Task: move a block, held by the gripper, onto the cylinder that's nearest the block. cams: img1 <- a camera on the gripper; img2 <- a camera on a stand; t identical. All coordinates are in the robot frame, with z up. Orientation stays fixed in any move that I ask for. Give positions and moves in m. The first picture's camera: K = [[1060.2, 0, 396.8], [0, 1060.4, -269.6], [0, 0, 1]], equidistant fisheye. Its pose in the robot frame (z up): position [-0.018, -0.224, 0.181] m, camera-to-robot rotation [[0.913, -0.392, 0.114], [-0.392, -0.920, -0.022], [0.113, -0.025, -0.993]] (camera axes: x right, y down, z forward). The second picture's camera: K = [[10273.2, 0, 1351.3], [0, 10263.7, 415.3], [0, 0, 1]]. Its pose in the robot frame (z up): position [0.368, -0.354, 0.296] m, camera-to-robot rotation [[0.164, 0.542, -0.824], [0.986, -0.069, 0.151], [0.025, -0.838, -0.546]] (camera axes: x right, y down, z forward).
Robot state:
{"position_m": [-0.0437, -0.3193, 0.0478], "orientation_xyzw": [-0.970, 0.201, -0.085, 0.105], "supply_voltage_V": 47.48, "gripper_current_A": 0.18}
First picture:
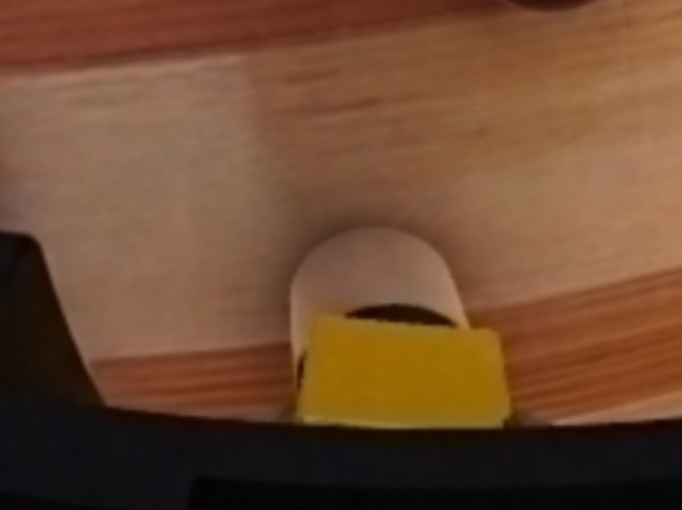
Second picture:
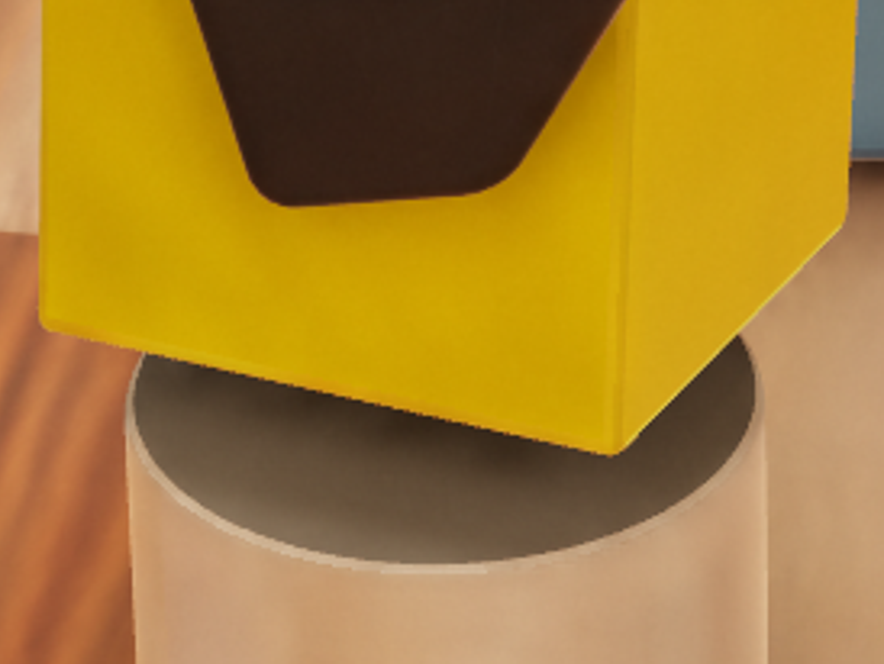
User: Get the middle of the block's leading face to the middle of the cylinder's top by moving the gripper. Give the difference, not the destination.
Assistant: [-0.0005, -0.0003, -0.0065]

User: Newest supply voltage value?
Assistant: 47.48 V
